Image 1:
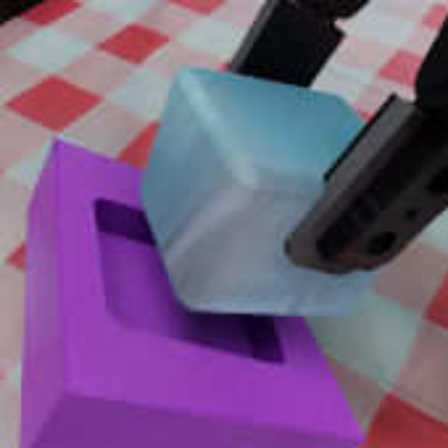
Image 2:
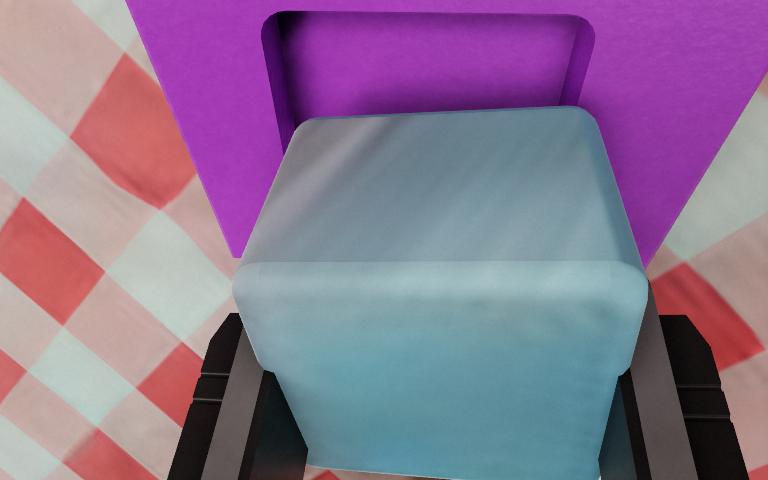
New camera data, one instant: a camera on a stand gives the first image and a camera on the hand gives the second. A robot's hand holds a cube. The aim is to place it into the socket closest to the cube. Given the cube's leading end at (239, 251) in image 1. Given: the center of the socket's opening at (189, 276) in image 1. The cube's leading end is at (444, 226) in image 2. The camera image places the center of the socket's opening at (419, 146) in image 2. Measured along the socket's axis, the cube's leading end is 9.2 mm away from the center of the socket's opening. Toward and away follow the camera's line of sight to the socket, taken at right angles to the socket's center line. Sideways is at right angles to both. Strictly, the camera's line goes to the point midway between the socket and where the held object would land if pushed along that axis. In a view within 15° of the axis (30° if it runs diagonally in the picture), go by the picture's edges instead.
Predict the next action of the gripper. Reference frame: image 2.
Tilt the cube's rear end 10 degrees farther from the camera, pivoting on its leading end. Roll it 6 degrees clockwise, as seen from its rear end. Move the cube 5.0 mm left and 12.8 mm closer to the camera. Then push it straight in.

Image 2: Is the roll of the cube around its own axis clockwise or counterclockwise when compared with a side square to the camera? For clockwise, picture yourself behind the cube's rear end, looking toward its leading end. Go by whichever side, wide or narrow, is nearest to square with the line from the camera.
counterclockwise
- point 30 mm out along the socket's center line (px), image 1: (248, 190)
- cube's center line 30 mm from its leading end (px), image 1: (286, 161)
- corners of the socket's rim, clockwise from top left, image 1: (92, 192), (241, 242), (298, 369), (108, 327)
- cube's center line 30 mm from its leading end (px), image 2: (438, 350)
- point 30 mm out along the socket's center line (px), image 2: (414, 278)
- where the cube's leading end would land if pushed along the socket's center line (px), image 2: (444, 191)
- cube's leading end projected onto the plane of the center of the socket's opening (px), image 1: (222, 274)
